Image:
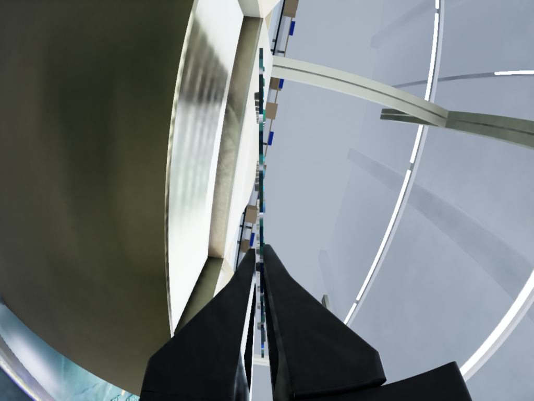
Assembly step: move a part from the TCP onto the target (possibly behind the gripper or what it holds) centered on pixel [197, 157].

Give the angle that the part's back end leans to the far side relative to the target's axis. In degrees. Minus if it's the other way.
1
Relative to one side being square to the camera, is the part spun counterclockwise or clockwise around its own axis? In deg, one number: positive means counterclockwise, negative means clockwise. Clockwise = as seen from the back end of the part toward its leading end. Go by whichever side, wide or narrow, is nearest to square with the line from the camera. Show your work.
Across its leading end, its midline runs from [256, 111] to [257, 270]
Square to the camera, that would run from [256, 115] to [257, 278]
So it's rolled about 13° counterclockwise
Answer: 13
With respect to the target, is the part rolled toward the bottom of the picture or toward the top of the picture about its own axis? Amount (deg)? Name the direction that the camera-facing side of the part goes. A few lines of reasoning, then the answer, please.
Across its leading end, its midline runs from [256, 111] to [257, 270]
Matched to the target, that would run from [255, 111] to [257, 266]
So it's rolled about 7° toward the top of the picture
Answer: 7 degrees up
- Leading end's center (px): [256, 197]
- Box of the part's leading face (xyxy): [254, 92, 257, 330]
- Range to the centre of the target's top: 17.2 cm
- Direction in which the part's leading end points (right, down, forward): [-1.00, 0.01, -0.03]
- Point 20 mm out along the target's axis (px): [225, 161]
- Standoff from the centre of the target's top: 45.4 mm
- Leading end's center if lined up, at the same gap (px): [262, 168]
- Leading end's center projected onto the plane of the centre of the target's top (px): [188, 184]
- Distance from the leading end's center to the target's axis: 21.6 mm
